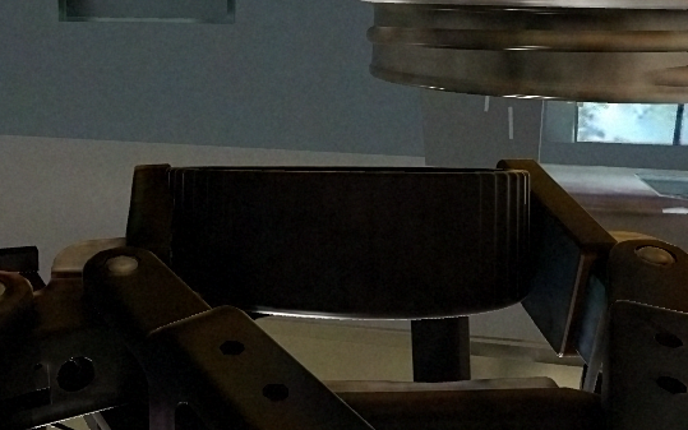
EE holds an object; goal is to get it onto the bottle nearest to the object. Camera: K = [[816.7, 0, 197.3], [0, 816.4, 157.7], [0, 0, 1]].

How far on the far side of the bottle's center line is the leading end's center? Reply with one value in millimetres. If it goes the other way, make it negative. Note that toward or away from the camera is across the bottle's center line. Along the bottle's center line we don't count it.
8.4

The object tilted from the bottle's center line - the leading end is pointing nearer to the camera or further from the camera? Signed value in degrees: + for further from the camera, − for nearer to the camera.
10

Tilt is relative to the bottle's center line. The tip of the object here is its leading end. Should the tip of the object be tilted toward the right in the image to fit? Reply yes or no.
yes
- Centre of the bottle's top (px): (544, 81)
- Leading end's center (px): (341, 168)
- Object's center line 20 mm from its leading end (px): (340, 271)
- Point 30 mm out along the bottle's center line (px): (526, 253)
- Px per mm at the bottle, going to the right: 6.4
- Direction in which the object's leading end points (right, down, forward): [0.01, -1.00, -0.01]
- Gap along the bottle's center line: 19.2 mm
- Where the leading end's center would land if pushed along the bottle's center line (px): (346, 68)
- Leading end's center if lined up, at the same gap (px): (533, 193)
